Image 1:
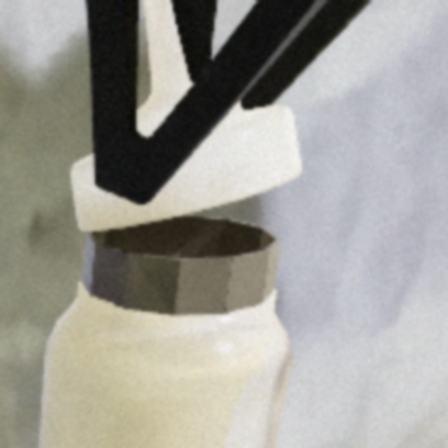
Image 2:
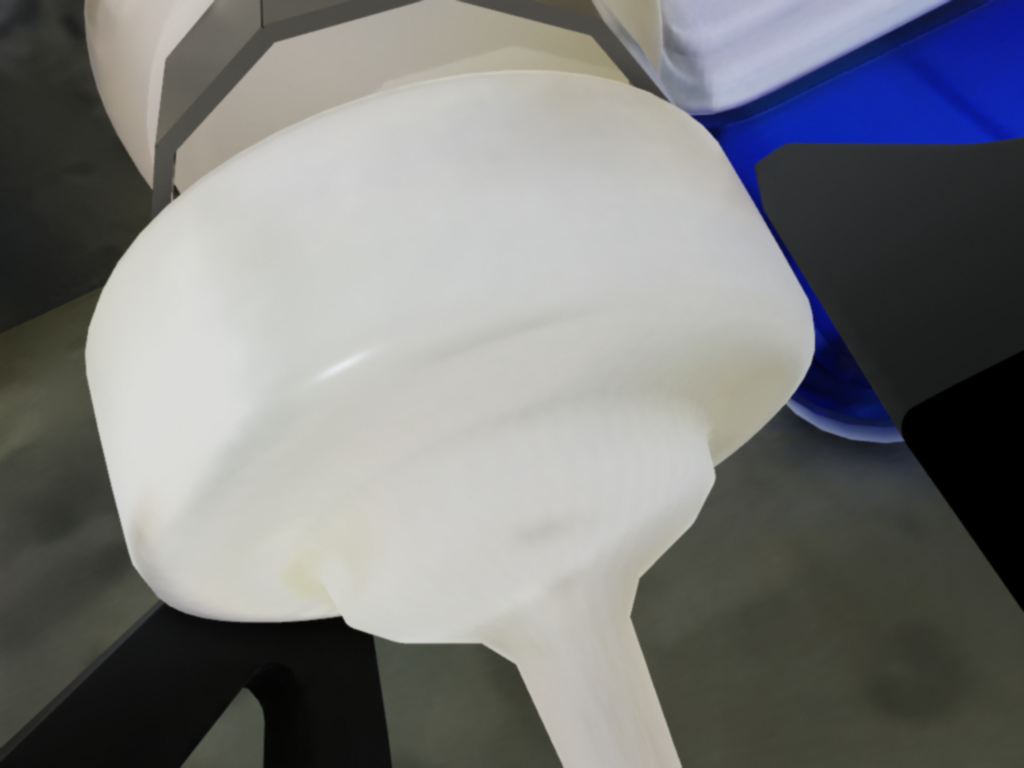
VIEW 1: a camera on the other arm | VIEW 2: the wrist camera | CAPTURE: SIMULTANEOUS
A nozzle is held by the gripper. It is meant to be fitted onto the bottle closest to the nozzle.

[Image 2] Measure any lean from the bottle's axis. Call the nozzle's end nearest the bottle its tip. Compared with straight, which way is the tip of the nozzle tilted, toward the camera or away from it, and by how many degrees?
Toward the camera, 15°

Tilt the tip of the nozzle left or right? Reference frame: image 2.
Right

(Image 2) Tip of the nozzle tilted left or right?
Left

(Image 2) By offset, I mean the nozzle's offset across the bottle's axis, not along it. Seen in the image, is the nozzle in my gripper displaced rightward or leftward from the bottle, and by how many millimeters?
Leftward, 1 mm

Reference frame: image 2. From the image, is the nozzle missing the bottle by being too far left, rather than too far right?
Yes

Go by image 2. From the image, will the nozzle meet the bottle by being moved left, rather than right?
No
